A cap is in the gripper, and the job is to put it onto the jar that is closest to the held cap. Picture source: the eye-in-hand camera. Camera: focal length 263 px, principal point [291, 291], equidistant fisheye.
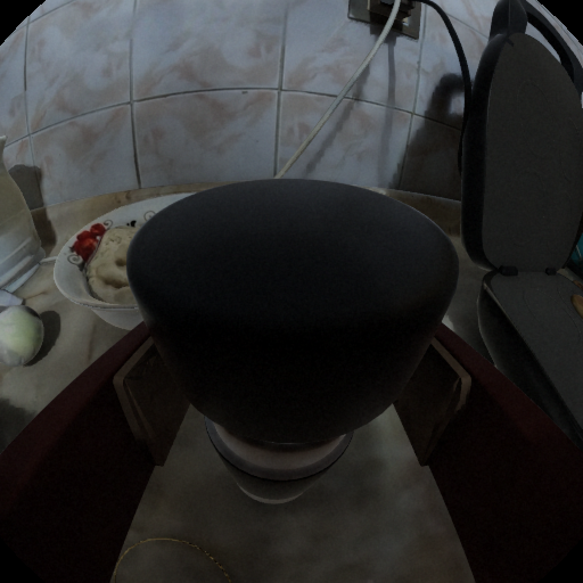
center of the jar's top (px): [285, 367]
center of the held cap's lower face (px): [291, 321]
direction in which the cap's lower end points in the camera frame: [-0.02, 0.79, 0.61]
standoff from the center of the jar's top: 16 mm
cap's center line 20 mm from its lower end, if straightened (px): [300, 229]
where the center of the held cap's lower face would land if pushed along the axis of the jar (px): [286, 366]
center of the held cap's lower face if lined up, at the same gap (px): [289, 323]
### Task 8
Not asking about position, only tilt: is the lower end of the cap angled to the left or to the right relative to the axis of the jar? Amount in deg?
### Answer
right, 3°
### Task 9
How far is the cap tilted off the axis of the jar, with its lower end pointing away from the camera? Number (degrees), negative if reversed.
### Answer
-1
